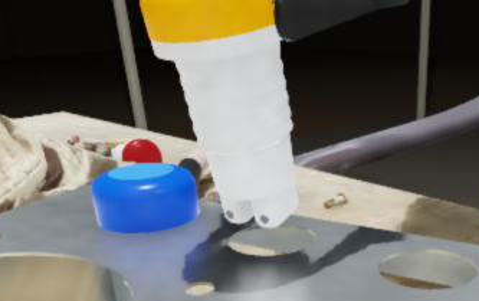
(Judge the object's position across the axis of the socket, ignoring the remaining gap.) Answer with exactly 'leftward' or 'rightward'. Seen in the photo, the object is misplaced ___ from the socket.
leftward

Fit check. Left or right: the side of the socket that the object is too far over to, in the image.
Left

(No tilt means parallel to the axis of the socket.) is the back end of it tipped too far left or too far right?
left

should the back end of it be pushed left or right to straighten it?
right

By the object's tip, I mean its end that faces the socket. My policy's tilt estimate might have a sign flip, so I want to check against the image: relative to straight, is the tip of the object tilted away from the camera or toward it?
The tip is tilted away from the camera.

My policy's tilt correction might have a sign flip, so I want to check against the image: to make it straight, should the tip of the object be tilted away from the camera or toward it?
The tip should be tilted toward the camera.

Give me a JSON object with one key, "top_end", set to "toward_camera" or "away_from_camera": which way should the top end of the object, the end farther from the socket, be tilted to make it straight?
{"top_end": "away_from_camera"}

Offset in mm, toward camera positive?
6 mm
